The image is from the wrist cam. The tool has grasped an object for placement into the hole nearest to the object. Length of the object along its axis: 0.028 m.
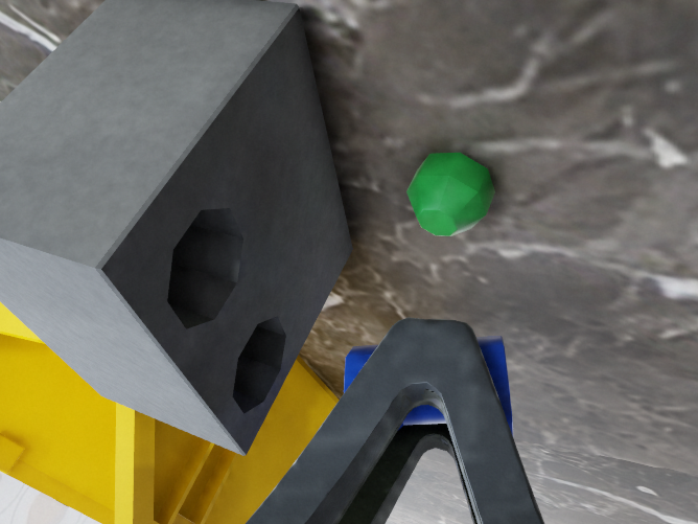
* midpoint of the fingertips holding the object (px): (439, 351)

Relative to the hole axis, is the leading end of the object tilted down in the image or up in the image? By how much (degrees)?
down, 21.6°
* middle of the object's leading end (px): (354, 394)
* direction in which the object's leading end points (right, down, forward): [-0.96, 0.10, 0.25]

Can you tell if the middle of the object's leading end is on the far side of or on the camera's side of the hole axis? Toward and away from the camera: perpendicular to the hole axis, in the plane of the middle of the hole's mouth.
far side

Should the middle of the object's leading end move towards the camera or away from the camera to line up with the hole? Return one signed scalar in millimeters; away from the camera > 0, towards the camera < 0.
-5
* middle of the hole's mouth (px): (261, 364)
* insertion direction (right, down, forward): [-0.89, -0.25, 0.38]
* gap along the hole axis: 18 mm
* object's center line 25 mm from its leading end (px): (490, 387)
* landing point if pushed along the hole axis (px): (272, 366)
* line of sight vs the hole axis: 64.8°

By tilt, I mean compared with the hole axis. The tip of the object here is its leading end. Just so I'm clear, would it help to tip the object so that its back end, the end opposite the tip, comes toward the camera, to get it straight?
Yes
